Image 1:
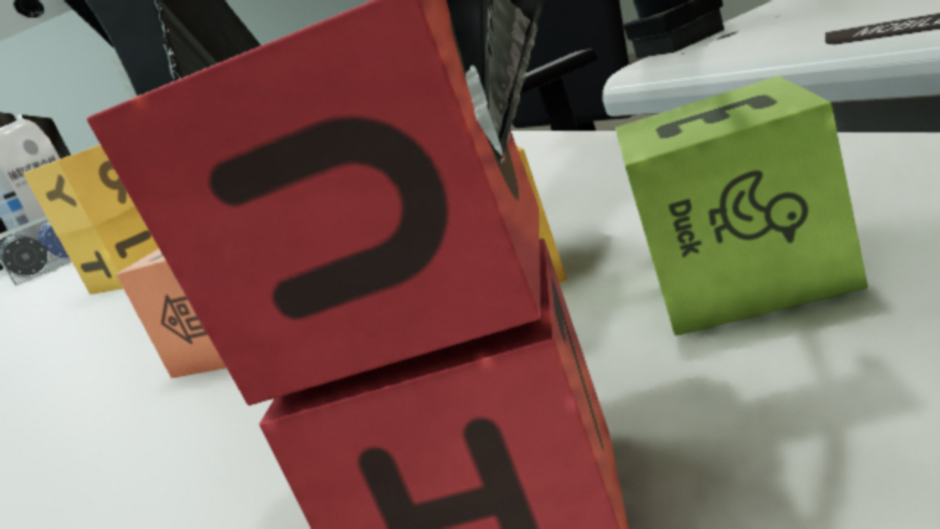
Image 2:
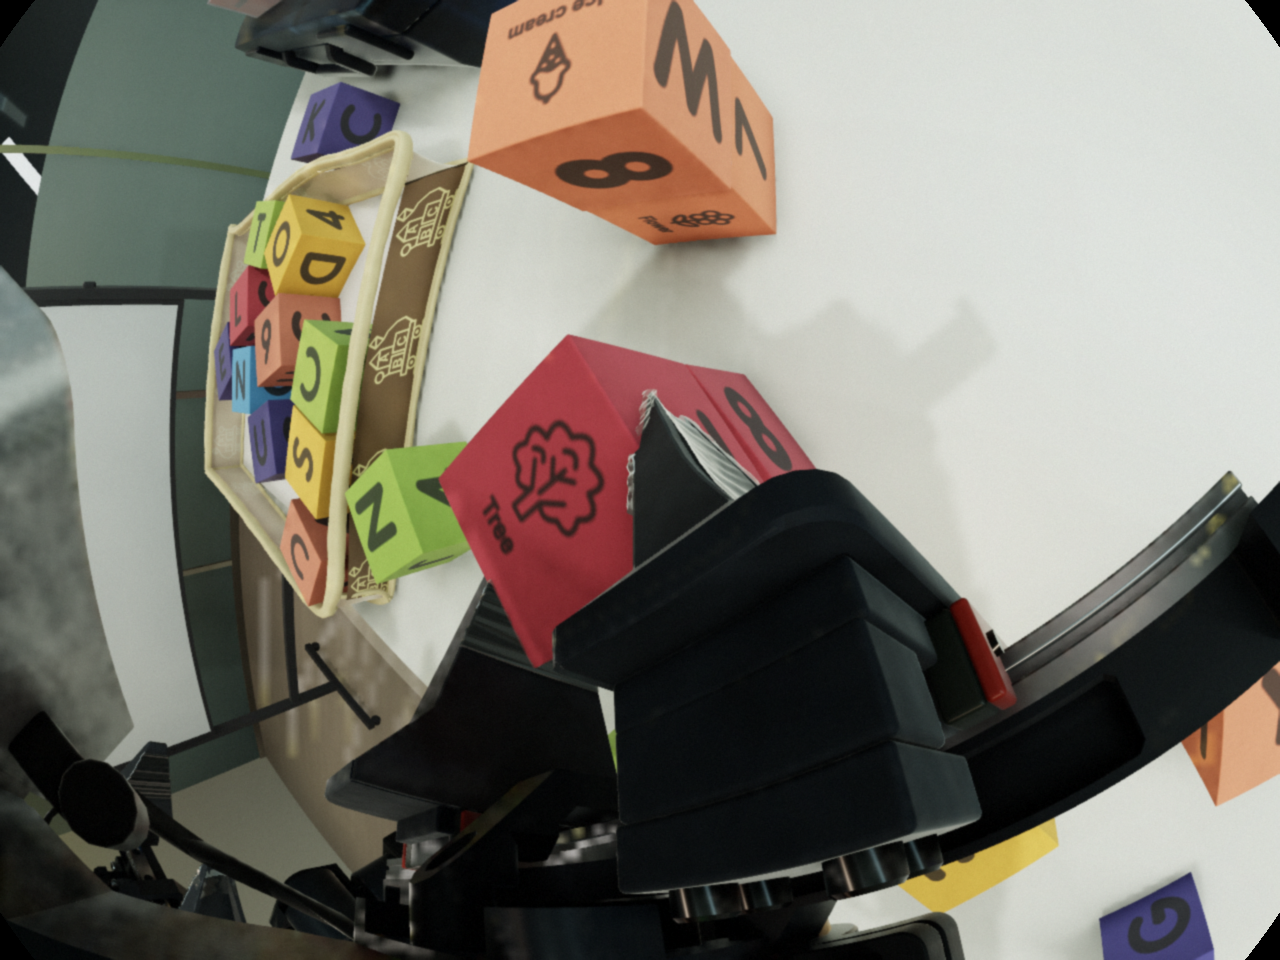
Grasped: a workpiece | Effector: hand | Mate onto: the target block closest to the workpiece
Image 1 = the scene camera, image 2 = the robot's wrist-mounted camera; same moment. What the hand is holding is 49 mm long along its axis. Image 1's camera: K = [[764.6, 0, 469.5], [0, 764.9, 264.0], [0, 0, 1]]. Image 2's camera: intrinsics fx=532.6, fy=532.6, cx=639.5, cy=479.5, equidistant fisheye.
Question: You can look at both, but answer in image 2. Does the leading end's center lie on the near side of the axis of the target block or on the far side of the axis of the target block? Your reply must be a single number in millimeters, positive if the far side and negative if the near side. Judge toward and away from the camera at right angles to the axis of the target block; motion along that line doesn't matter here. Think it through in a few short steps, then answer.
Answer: Image 2: leading end at (666, 491), target block at (674, 489)
Image 1: leading end at (411, 296), target block at (419, 317)
Let g be the gap along the axis, d the offset away from image 2's camera, and s the offset downward in image 2
s ≈ -0.2 mm
In image 2 it looks 2.4 mm out along the axis: 0.46 g + 0.89 d = 2.4
In image 1 it looks 4.2 mm out along the axis: 0.94 g - 0.19 d + 0.28 s = 4.2
Solving: g = 4.6 mm, d = 0.3 mm
Answer: 0.3
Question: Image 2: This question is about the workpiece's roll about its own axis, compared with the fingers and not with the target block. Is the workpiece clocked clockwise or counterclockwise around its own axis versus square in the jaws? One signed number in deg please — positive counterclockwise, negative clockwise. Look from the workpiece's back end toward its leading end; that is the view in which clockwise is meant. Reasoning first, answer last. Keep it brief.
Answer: Across its leading end, its midline runs from (621, 418) to (714, 569)
Square in the fingers, that would run from (619, 420) to (716, 567)
So it's rolled about 2° clockwise
Answer: -2
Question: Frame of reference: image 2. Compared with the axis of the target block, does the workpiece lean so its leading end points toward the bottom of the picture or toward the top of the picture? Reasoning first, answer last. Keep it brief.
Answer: Leading end at (666, 491)
30 mm back along its center line: (602, 503)
If it were straight, that would be at (604, 510)
The difference has a component of 7.5 px toward the top of the picture
At about 4.48 px/mm, that's 7.5 / 4.48 = 1.7 mm
Its back end leans asin(1.7 / 30) = 3° that way, so its leading end points toward the bottom of the picture
Answer: Down
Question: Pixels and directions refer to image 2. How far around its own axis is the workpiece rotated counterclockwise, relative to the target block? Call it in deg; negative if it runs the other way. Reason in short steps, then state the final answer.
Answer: Across its leading end, its midline runs from (621, 418) to (714, 569)
Matched to the target block, that would run from (618, 420) to (716, 567)
So it's rolled about 2° clockwise
Answer: -2
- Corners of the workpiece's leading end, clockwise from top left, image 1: (325, 279), (539, 209), (541, 320), (247, 407)
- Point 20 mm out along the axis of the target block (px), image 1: (379, 218)
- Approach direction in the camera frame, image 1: [0.33, 0.89, 0.30]
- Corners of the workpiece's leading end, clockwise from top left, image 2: (566, 467), (684, 362), (789, 520), (648, 609)
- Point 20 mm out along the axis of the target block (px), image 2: (638, 500)
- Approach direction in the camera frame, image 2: [0.50, -0.12, 0.86]
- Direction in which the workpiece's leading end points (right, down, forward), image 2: [0.51, -0.07, 0.85]
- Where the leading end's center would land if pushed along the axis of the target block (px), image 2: (673, 488)
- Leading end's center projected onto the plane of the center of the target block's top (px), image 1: (420, 318)
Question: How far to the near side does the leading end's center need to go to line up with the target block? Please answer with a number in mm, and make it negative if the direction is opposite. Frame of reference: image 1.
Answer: -0.3
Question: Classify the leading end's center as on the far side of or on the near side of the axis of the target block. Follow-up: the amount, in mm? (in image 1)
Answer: 0.3 mm to the near side
